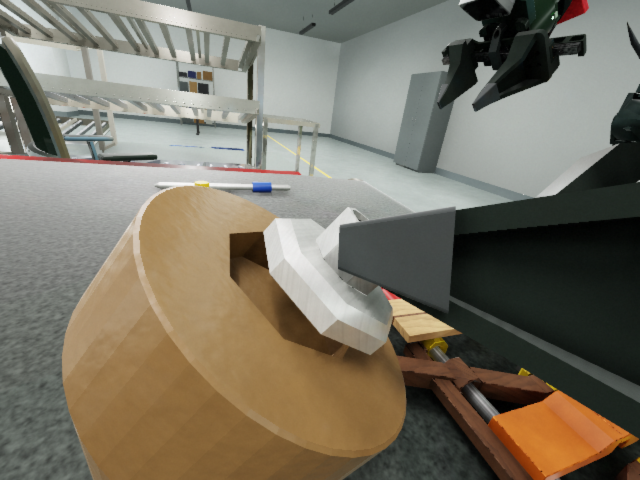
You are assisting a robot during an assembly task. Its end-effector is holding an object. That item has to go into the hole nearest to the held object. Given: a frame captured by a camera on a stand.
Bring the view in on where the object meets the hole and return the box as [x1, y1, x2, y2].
[130, 160, 420, 450]
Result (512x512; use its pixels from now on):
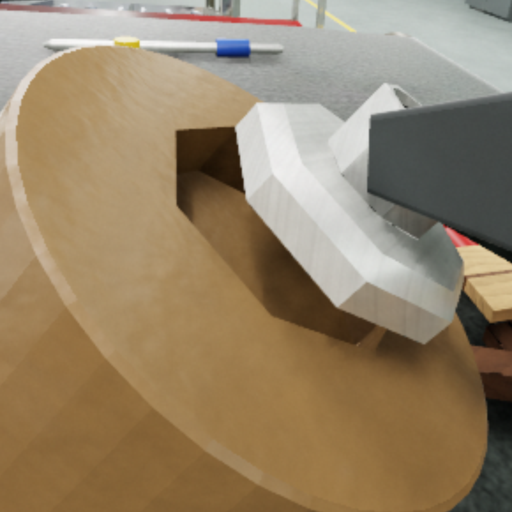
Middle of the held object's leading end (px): [342, 219]
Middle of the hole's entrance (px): [294, 222]
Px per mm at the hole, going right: 5.3
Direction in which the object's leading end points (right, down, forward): [-0.67, 0.68, 0.28]
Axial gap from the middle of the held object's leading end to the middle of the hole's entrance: 8.1 mm
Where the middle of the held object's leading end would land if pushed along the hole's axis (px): [313, 248]
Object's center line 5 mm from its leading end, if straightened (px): [361, 200]

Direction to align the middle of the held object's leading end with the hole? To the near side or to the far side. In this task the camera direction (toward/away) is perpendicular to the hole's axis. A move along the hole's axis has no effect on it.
Far side

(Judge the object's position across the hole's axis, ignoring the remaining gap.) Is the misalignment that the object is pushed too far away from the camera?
No

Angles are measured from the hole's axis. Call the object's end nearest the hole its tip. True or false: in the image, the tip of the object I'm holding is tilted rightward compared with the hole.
False

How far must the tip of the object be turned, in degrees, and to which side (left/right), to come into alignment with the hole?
2 degrees, right
